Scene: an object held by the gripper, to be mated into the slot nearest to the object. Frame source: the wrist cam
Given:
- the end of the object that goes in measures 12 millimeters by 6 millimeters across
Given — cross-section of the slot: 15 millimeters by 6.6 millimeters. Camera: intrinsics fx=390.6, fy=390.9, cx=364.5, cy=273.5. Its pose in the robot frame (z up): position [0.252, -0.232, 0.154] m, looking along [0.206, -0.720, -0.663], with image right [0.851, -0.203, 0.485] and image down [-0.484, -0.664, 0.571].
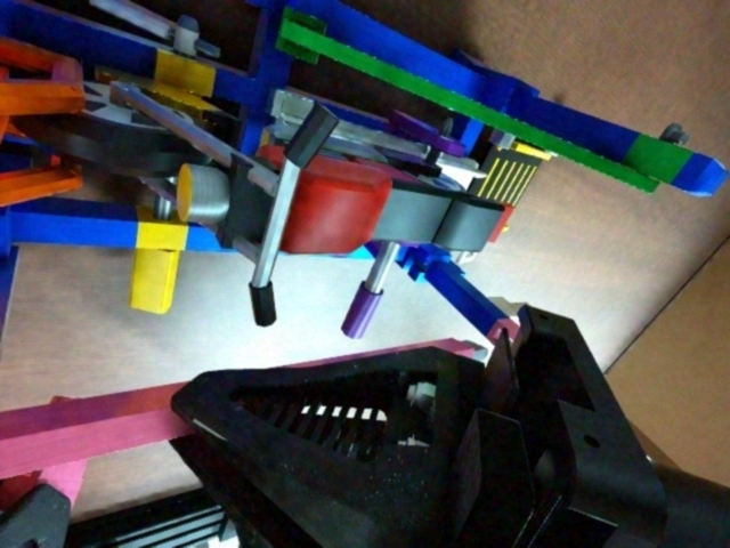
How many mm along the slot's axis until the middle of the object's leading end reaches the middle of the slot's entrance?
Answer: 8.1 mm
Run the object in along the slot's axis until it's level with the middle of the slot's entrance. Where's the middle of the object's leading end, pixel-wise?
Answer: [490, 347]
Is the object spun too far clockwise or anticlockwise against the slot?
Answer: anticlockwise
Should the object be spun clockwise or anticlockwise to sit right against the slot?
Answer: clockwise
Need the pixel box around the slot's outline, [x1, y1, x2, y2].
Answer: [492, 328, 524, 362]
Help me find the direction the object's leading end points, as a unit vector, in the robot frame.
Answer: [0.83, -0.56, 0.02]
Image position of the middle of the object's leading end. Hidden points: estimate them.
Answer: [480, 348]
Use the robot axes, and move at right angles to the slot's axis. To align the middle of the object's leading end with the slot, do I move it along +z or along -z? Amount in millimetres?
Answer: +z, 6.7 mm
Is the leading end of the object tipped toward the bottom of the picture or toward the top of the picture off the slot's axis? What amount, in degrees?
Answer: Up, 2 degrees
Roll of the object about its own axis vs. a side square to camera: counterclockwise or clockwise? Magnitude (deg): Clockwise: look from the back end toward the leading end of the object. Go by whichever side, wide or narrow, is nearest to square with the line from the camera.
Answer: Clockwise, 29 degrees
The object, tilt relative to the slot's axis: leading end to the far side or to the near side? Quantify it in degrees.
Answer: Near side, 3 degrees
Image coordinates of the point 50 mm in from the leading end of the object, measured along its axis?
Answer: [401, 364]
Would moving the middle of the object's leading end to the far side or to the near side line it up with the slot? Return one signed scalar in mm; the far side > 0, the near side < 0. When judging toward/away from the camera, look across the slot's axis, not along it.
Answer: -10.3
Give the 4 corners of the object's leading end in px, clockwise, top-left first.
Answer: [472, 340], [489, 348], [488, 356], [471, 349]
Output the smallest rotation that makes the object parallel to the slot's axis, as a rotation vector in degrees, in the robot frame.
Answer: [1, 1, -3]
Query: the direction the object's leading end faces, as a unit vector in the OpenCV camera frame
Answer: [0.83, -0.02, 0.56]
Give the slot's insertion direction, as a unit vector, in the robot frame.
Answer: [0.80, -0.61, 0.00]
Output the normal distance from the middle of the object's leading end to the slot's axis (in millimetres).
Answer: 10.3 mm
